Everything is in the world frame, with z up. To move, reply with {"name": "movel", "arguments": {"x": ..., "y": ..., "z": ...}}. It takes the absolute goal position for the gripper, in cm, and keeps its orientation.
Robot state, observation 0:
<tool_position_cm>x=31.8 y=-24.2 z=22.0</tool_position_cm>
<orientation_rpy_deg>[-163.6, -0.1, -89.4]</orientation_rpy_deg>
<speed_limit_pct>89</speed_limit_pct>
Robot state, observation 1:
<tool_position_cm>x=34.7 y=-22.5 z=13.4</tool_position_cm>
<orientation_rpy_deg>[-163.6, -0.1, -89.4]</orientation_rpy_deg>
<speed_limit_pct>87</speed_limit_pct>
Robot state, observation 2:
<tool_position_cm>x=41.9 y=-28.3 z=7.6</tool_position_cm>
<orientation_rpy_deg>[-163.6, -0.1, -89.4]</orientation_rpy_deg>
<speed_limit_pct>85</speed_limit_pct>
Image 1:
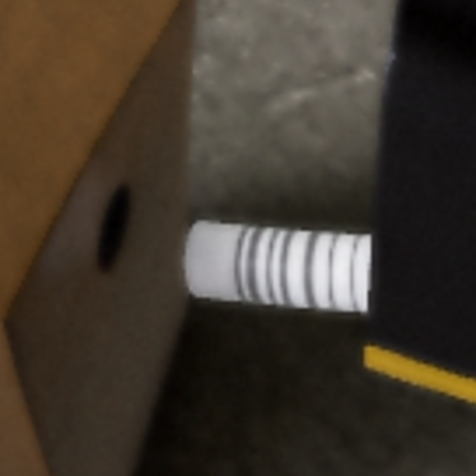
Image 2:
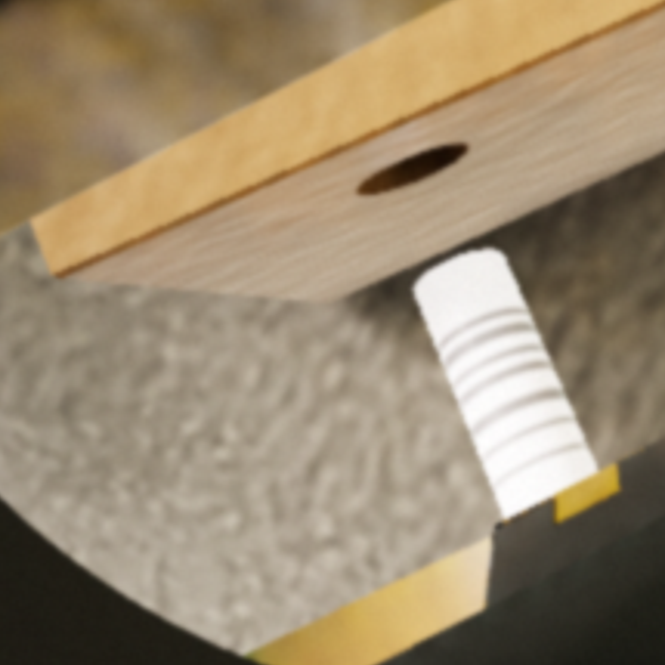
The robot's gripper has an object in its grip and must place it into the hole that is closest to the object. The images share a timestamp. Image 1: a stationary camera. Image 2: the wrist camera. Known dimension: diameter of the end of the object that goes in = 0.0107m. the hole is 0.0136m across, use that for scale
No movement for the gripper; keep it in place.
{"name": "movel", "arguments": {"x": 41.9, "y": -28.3, "z": 7.6}}
